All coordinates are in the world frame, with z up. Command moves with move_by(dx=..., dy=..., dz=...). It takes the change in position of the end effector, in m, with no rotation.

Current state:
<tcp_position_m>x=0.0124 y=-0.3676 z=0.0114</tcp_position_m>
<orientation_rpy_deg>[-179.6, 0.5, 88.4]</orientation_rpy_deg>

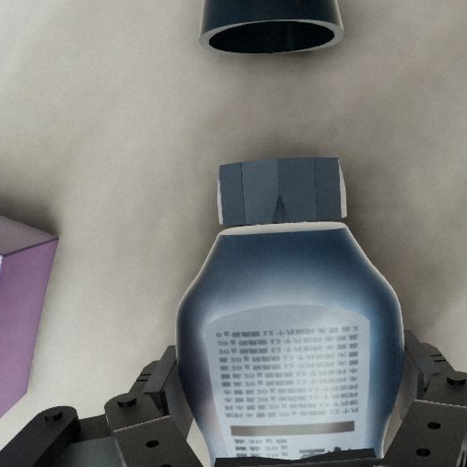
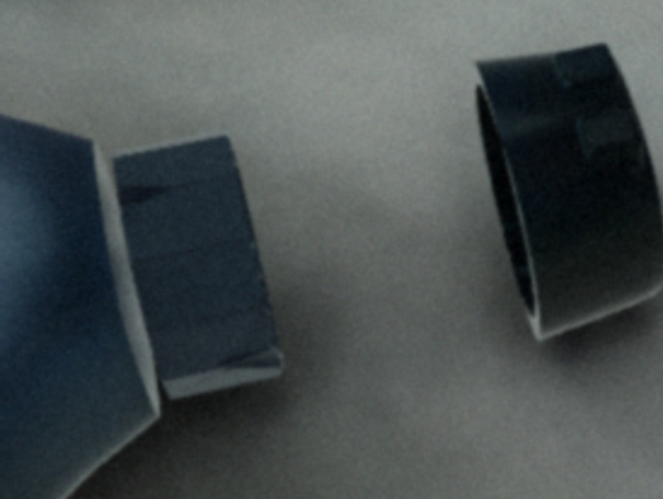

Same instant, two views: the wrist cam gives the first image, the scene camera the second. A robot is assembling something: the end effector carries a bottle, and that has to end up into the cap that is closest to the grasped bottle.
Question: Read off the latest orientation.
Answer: [-179.6, 0.5, 88.4]
